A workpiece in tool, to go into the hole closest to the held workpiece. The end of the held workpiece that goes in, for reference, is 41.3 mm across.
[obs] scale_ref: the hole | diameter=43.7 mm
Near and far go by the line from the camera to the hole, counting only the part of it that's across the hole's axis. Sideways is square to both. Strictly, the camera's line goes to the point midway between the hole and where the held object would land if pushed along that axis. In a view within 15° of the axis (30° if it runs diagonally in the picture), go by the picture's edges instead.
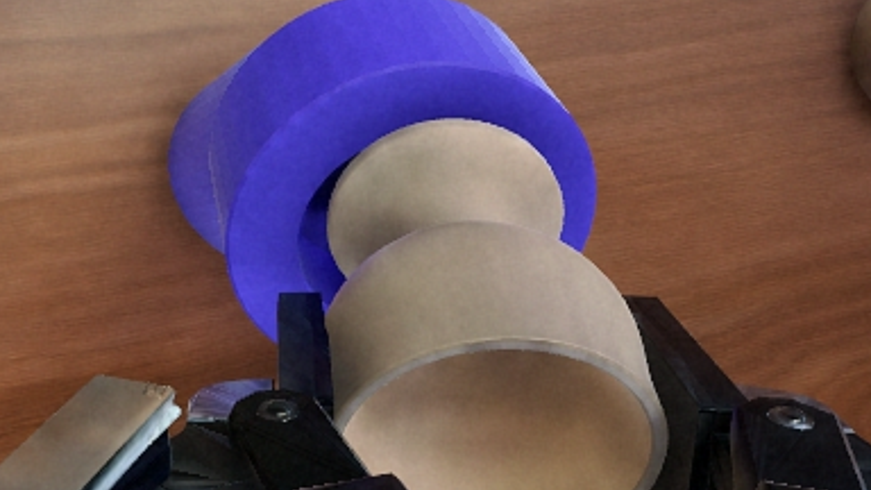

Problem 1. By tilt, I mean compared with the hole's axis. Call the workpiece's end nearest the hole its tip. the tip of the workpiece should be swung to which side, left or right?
left

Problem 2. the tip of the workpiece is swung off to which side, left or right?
right

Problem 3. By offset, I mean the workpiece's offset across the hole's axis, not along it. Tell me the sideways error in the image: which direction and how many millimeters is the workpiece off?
Right, 6 mm

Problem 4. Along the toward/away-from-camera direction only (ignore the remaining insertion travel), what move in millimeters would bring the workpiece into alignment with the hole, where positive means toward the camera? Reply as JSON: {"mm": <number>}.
{"mm": -5}

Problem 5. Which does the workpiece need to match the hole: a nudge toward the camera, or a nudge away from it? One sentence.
It needs a nudge away from the camera.

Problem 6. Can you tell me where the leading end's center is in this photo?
(441, 213)

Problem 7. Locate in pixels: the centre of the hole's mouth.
(412, 234)

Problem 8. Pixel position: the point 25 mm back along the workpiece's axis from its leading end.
(459, 305)

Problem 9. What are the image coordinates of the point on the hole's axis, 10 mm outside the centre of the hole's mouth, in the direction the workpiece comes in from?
(426, 266)

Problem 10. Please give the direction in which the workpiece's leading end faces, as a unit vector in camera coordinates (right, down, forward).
[0.04, -0.61, 0.79]

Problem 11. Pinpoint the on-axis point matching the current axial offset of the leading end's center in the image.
(418, 248)

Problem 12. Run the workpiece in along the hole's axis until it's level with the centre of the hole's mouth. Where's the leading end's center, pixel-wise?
(434, 200)

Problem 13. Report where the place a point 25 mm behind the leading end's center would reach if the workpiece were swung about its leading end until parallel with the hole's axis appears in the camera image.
(484, 298)
